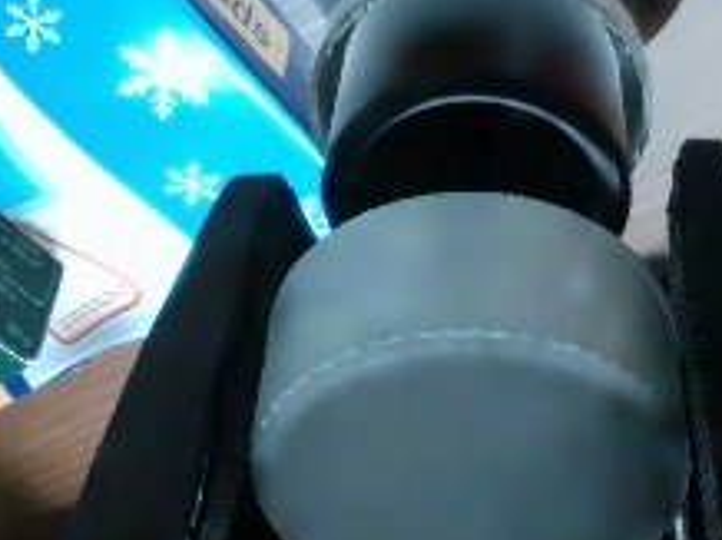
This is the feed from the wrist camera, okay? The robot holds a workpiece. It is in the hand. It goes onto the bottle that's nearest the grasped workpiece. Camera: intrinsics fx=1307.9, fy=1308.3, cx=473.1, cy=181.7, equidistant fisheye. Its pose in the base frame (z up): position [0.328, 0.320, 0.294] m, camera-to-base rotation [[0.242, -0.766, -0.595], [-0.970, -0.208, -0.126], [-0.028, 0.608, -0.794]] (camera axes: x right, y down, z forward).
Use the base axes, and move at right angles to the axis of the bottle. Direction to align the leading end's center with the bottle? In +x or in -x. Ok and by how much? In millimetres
+x, 5 mm
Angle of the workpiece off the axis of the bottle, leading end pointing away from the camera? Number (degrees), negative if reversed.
1
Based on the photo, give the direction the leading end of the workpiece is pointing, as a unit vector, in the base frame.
[-0.02, 0.01, -1.00]
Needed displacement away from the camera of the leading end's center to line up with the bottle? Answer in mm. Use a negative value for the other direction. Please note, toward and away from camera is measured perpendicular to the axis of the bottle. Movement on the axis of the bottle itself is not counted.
-5
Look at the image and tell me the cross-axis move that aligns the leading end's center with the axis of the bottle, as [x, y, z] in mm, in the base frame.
[5.0, 1.3, 0.0]
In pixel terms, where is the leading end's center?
(472, 353)
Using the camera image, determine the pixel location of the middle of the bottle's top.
(476, 204)
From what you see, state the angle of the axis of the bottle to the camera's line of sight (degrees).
38°
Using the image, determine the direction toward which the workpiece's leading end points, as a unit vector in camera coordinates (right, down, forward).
[0.01, -0.59, 0.80]
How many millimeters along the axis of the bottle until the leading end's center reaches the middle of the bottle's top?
11 mm
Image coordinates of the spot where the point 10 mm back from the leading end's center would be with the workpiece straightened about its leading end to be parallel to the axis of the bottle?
(468, 454)
